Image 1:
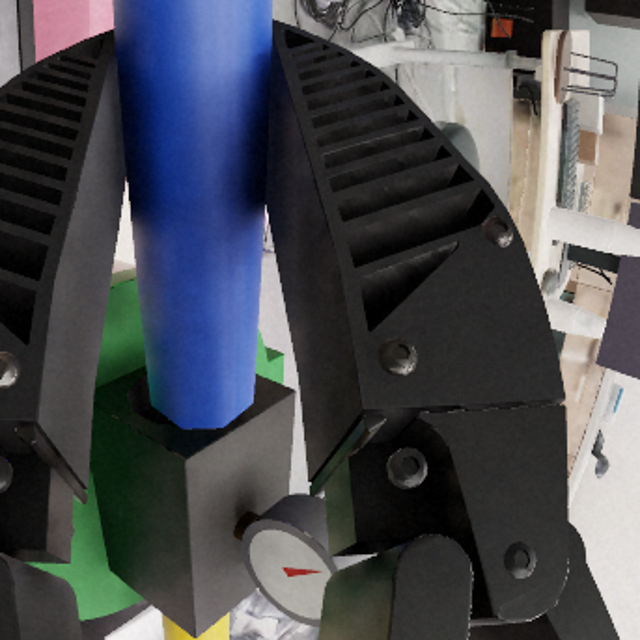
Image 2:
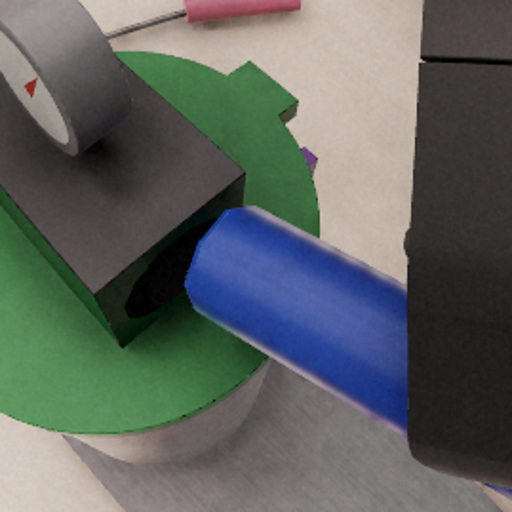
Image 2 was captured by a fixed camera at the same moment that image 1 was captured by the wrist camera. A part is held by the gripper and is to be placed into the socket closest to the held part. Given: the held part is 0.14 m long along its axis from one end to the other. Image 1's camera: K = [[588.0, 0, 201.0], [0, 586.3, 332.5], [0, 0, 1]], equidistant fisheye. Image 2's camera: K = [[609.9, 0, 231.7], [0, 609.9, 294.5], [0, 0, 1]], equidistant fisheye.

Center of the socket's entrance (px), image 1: (187, 393)
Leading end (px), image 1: (201, 393)
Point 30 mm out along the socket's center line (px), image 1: (183, 277)
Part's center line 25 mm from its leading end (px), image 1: (199, 305)
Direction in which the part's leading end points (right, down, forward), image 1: [0.02, 0.75, 0.66]
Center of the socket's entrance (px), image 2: (177, 269)
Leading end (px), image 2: (218, 254)
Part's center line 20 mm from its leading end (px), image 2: (304, 302)
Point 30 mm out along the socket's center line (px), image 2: (275, 370)
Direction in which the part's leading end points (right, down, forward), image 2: [-0.81, -0.47, 0.36]
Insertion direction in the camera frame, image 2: [-0.68, -0.69, 0.23]
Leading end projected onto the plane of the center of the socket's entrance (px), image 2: (195, 231)
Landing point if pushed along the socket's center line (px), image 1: (202, 418)
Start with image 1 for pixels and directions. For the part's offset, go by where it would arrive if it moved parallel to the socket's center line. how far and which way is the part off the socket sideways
3.4 mm right
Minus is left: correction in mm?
-3.4 mm
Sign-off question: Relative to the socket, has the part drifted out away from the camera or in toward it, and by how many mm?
In toward the camera, 11.6 mm
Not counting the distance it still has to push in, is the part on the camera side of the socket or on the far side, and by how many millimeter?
On the camera side, 11.6 mm.
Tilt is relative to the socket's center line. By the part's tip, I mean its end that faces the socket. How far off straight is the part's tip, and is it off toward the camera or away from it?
16.4°, away from the camera
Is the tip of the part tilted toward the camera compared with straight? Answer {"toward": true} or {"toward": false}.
{"toward": false}
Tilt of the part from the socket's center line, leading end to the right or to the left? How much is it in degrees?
0.3° right
